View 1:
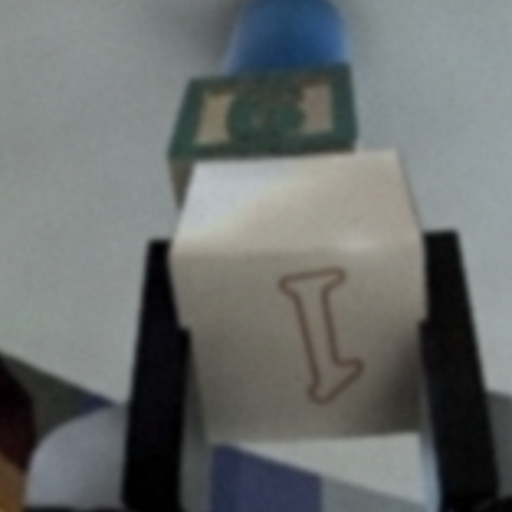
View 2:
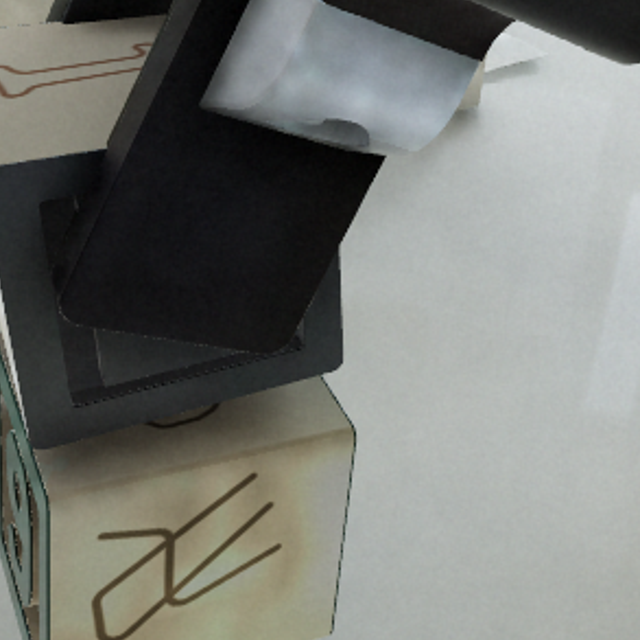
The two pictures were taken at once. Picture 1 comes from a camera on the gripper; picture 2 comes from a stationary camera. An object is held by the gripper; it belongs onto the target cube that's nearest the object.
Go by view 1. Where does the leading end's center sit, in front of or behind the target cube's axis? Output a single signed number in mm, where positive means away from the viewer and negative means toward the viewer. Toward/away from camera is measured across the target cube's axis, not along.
-1
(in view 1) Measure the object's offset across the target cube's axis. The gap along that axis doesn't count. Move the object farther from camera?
Yes
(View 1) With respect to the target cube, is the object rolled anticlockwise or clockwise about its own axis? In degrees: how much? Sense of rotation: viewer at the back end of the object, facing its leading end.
2 degrees clockwise
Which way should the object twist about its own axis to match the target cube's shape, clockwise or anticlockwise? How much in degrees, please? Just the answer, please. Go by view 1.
2 degrees anticlockwise
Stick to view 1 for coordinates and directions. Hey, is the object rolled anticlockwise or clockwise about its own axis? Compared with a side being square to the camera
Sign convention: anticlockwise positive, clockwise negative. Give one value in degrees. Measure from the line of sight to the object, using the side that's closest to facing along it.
7
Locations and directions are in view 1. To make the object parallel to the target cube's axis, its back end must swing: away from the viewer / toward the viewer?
away
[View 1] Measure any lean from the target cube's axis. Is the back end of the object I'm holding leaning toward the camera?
Yes.
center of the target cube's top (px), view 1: [274, 232]
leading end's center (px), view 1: [305, 243]
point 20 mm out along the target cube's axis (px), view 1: [269, 310]
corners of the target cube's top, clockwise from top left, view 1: [164, 157], [359, 139], [377, 298], [199, 313]
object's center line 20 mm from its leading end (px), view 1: [303, 312]
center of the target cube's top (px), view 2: [172, 378]
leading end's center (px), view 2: [163, 326]
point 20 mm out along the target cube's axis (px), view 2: [177, 216]
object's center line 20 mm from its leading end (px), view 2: [145, 166]
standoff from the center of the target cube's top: 4 mm
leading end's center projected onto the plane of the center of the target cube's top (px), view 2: [162, 353]
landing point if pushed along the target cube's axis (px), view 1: [305, 231]
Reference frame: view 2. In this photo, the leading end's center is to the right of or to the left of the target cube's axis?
left
